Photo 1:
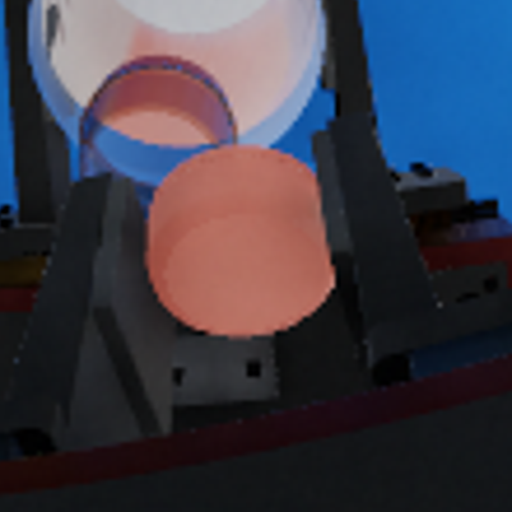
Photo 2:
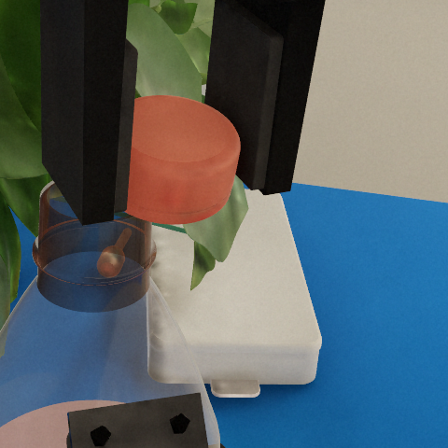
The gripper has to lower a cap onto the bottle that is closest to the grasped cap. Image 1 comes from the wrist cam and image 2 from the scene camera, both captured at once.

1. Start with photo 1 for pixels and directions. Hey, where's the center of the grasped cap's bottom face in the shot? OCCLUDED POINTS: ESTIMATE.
[240, 215]
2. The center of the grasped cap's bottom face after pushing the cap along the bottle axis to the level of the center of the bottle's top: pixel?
[239, 199]
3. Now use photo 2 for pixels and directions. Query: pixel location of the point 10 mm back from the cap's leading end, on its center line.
[171, 146]
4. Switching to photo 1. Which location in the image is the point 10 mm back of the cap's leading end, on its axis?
[243, 254]
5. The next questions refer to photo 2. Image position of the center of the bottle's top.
[96, 196]
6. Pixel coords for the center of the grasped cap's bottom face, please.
[165, 182]
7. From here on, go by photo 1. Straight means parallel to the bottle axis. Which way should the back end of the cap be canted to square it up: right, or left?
It should be canted left.
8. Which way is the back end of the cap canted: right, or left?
It's canted right.
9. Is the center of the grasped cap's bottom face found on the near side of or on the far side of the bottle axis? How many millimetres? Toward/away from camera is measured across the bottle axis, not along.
far side, 3.9 mm
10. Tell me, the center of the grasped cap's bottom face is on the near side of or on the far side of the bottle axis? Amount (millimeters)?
far side, 3.9 mm
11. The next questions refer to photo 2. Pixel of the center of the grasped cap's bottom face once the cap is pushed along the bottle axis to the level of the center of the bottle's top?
[163, 205]
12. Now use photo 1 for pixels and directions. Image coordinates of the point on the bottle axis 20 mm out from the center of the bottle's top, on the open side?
[144, 230]
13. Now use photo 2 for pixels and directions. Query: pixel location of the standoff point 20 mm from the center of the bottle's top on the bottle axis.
[100, 115]
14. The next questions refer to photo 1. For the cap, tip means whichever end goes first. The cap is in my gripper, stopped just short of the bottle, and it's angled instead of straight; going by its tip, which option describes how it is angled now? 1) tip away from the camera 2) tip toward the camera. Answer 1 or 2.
2
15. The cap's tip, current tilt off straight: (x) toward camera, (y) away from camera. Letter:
x
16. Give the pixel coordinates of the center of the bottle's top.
[152, 173]
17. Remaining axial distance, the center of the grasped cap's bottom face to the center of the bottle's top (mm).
5.6 mm
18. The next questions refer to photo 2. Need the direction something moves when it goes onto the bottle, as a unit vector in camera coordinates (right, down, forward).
[-0.09, 0.93, 0.37]
